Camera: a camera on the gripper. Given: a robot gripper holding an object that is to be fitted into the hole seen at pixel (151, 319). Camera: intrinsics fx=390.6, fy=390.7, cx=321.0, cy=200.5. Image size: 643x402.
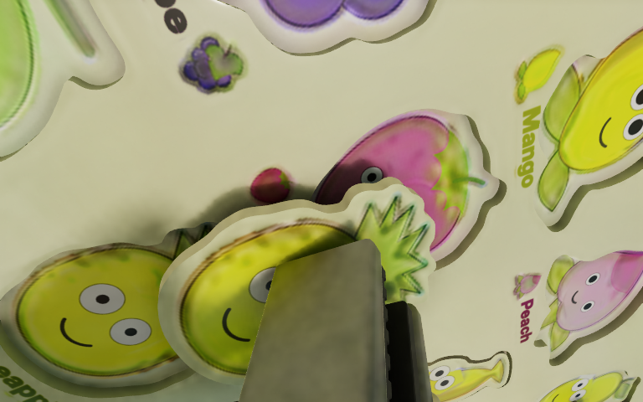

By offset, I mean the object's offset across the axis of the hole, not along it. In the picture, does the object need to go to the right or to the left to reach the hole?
It needs to go to the left.

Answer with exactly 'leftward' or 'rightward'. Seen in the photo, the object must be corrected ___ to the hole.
leftward

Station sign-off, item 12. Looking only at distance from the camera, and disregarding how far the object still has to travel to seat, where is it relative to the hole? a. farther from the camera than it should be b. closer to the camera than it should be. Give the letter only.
b

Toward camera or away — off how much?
16 mm toward the camera.

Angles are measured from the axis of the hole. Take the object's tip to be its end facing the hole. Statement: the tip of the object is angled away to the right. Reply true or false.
false

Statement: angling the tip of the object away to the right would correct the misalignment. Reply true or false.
true
